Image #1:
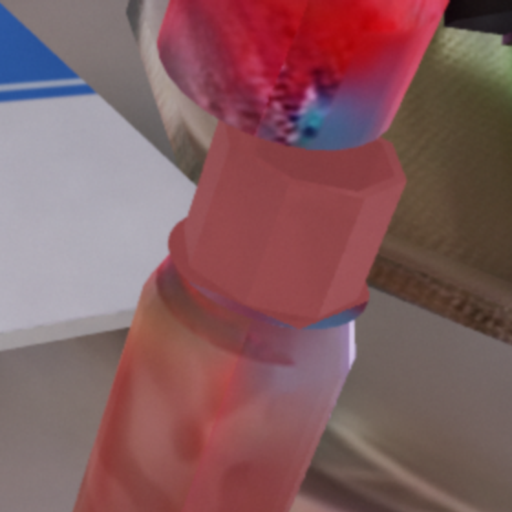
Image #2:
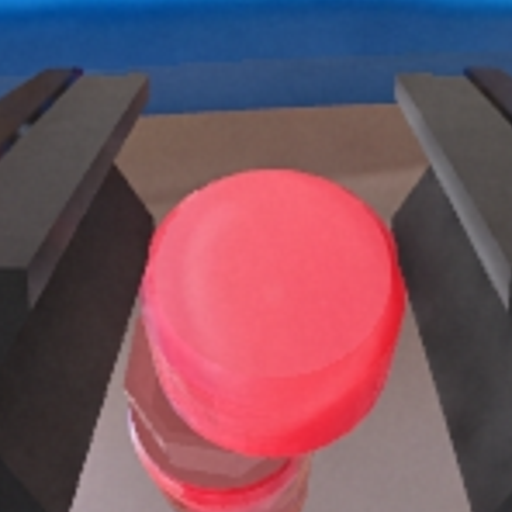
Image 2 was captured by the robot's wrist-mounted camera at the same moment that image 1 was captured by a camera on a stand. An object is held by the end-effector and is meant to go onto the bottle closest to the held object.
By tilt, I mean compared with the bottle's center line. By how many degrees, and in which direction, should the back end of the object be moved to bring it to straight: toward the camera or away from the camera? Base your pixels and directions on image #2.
7°, toward the camera
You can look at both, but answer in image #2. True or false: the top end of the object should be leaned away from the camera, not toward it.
False
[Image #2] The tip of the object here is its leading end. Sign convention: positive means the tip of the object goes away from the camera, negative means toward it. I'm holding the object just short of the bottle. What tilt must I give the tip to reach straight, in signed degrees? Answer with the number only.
7
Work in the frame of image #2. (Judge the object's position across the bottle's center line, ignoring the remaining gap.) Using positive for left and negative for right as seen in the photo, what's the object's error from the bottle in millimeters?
-8 mm
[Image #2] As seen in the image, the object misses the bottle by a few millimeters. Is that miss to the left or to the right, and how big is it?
To the right, 8 mm
